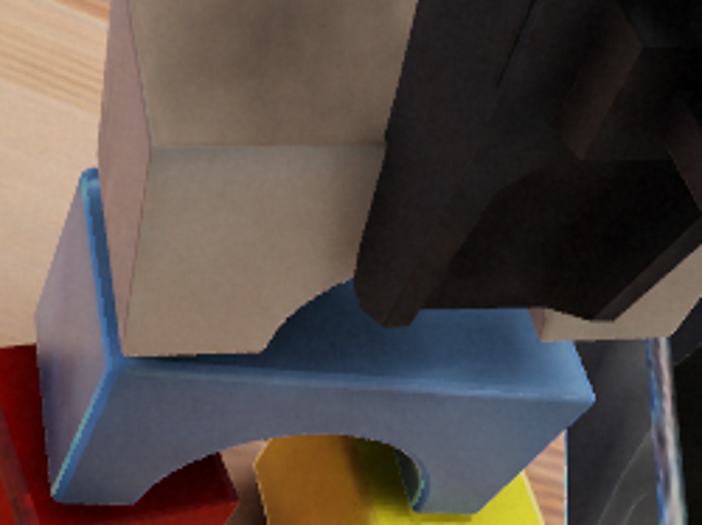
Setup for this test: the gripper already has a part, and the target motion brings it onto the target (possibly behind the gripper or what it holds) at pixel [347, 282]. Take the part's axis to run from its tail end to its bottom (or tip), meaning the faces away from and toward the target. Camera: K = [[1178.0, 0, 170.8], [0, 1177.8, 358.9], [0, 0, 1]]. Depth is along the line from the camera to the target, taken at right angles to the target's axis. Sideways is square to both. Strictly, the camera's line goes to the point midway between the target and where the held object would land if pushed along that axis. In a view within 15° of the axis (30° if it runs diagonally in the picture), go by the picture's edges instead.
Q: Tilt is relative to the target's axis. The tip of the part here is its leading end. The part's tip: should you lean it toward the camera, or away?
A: toward

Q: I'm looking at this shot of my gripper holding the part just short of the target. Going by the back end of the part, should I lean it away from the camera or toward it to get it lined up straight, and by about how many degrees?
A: Away from the camera, 6°

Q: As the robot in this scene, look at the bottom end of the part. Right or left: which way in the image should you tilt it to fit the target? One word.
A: left

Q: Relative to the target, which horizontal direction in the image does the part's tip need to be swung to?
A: Left
